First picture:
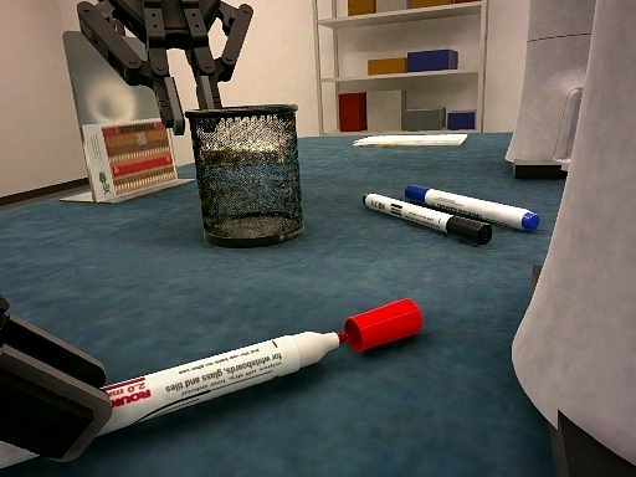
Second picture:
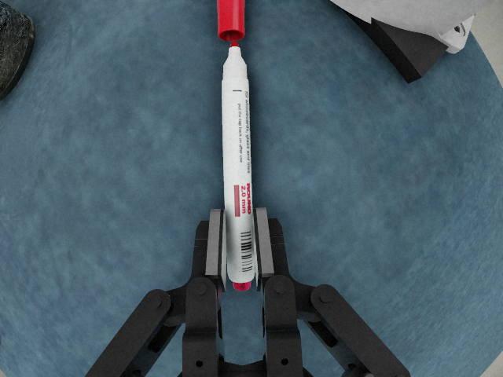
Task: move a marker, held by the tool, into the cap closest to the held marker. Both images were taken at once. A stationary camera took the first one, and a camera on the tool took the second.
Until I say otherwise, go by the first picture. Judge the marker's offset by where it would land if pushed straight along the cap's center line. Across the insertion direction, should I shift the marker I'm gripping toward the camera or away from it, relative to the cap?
I should shift it away from the camera.
